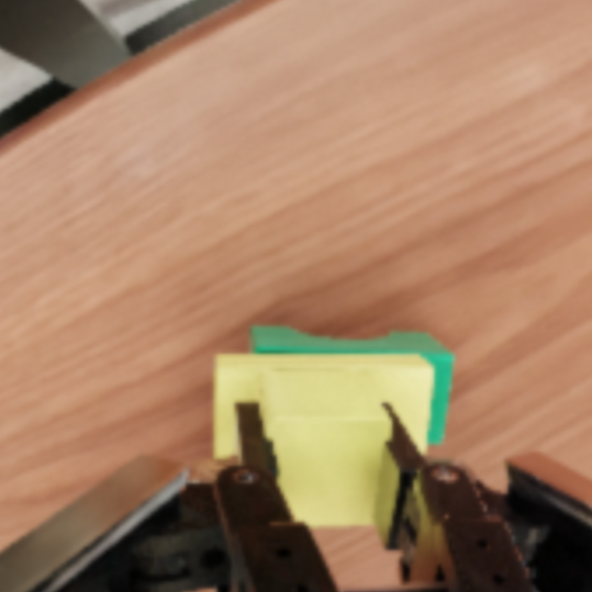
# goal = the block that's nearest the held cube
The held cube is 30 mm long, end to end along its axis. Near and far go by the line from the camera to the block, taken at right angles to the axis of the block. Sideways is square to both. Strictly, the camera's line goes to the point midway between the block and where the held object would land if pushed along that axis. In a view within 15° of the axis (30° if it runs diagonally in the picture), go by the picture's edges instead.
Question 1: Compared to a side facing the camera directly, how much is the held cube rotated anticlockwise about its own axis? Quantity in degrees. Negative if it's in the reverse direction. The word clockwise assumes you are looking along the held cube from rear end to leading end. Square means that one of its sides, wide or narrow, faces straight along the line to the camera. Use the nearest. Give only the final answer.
-20
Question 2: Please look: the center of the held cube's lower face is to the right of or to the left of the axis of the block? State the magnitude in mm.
5 mm left
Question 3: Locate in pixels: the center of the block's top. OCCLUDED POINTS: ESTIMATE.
x=325, y=418
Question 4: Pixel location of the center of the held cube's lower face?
x=306, y=420
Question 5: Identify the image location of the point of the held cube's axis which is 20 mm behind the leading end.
x=317, y=455
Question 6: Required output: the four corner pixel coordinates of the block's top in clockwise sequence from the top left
x=214, y=366, x=435, y=366, x=425, y=464, x=214, y=466
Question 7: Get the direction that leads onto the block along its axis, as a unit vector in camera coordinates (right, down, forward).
[0.07, -0.25, 0.96]
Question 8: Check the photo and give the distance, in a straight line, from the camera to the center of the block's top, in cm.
18.3 cm
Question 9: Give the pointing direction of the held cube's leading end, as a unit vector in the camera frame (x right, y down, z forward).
[0.05, -0.33, 0.94]
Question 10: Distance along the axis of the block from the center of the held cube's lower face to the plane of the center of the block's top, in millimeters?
Unclear at this size: probably 0 to 8 mm. A closer look would help.
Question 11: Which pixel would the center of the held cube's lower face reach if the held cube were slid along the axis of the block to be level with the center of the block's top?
x=305, y=417
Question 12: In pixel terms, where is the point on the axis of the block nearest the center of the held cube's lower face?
x=326, y=420
